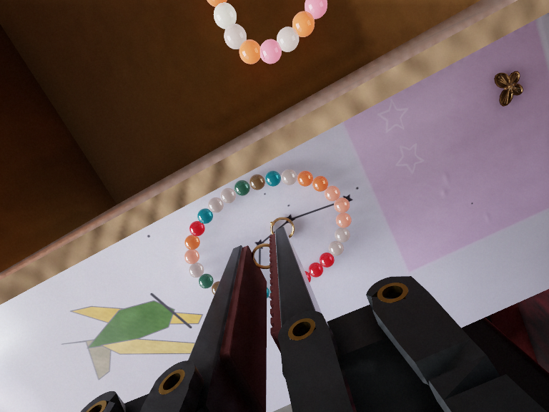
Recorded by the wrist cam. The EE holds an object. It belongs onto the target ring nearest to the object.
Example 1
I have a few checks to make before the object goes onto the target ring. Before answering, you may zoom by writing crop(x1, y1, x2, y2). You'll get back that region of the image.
crop(220, 180, 320, 280)
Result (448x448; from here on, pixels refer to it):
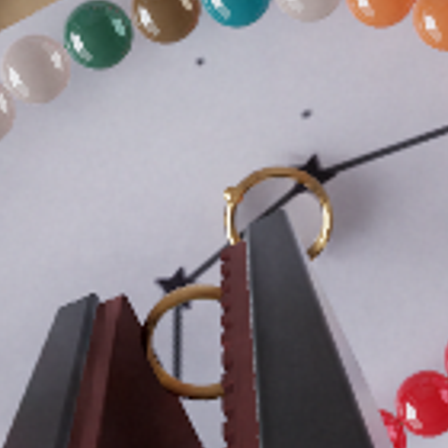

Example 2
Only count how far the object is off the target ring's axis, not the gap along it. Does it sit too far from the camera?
Yes.

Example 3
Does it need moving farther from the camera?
No.

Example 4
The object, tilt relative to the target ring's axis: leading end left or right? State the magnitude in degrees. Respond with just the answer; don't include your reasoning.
Left, 1 degree
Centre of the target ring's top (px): (276, 220)
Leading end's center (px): (204, 335)
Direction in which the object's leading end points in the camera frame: [-0.04, -0.30, 0.95]
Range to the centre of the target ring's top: 15.6 cm
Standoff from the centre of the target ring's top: 17 mm
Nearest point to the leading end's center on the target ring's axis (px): (283, 276)
